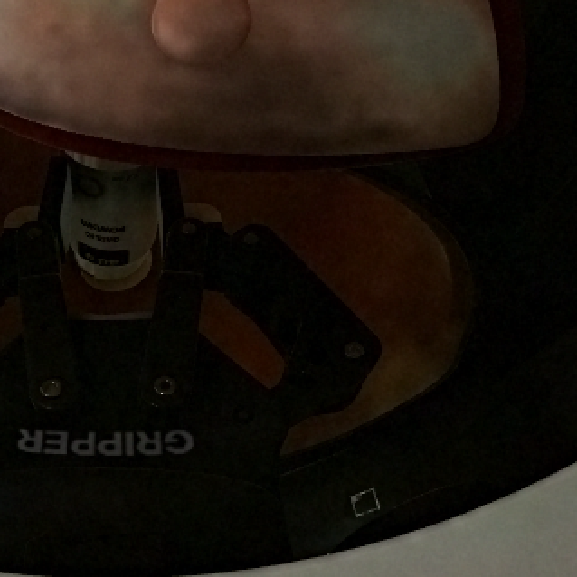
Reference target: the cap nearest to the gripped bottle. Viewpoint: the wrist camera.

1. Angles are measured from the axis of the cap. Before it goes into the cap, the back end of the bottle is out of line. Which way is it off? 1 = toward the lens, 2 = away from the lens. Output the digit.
1

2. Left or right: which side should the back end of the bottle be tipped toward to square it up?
Left

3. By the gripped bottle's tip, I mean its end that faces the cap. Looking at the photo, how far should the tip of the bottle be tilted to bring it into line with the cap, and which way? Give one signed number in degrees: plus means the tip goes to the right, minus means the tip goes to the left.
8.0°

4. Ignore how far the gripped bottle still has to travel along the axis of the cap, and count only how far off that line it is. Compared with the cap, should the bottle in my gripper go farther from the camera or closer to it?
It should go farther from the camera.

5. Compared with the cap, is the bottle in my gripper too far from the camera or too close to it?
It's too close to the camera.

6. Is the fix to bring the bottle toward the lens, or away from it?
Away from the lens, 5.4 mm.
